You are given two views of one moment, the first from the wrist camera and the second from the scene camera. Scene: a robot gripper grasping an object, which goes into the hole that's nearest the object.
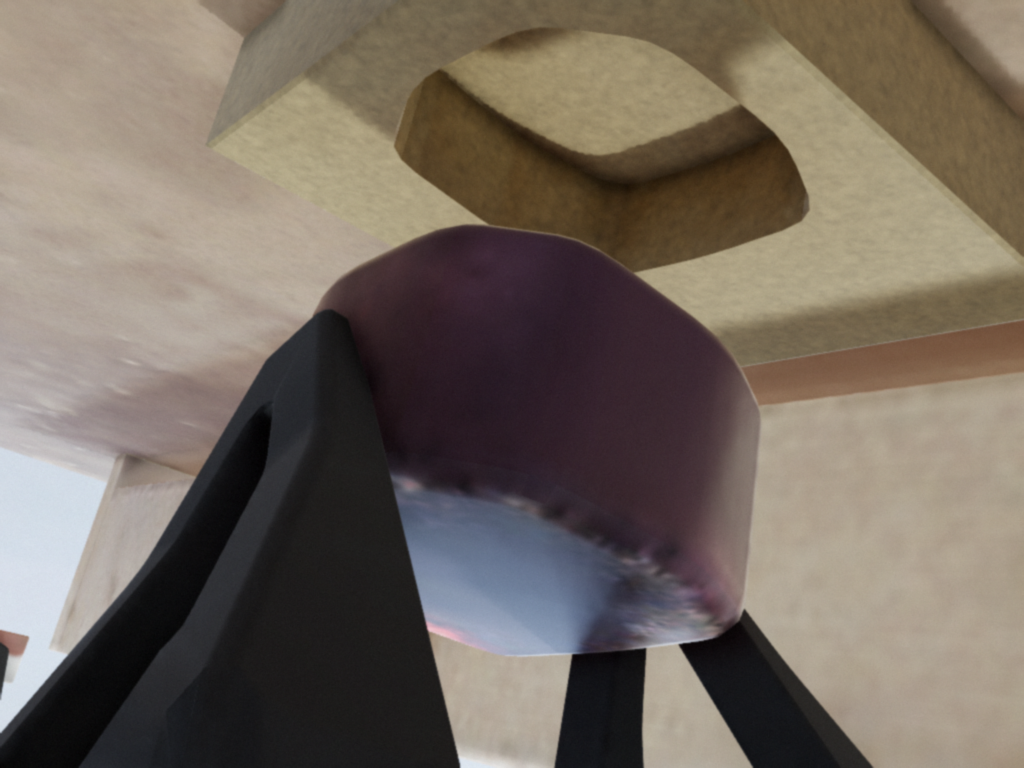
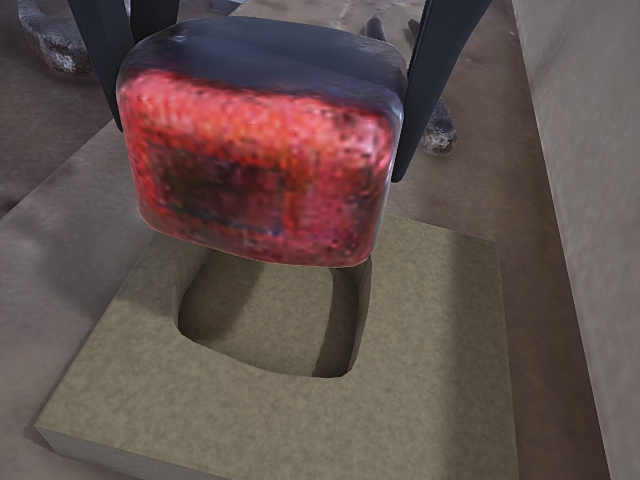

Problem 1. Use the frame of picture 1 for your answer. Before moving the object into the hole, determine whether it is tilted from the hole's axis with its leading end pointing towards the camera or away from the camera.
away
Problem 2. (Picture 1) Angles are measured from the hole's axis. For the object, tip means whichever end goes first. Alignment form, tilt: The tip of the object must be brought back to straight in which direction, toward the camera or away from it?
The tip must be brought back 10° toward the camera.
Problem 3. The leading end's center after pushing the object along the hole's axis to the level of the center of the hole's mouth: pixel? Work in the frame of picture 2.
[264, 274]
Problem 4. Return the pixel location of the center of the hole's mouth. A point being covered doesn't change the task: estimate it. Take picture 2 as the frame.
[278, 281]
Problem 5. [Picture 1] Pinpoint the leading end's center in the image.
[528, 367]
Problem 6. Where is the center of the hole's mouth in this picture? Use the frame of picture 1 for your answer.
[592, 176]
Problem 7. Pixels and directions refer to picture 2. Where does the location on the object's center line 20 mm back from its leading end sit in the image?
[274, 122]
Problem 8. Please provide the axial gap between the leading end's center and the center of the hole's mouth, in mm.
37.7
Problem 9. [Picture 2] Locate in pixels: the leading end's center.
[273, 191]
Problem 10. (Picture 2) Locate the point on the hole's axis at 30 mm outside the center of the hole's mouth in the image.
[288, 219]
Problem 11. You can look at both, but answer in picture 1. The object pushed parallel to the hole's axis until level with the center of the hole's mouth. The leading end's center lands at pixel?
[575, 158]
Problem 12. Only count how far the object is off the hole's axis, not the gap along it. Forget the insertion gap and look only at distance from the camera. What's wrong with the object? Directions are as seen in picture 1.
Too close to the camera.
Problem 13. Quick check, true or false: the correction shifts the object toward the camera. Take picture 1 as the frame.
False
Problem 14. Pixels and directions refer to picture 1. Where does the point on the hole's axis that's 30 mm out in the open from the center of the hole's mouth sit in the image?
[557, 337]
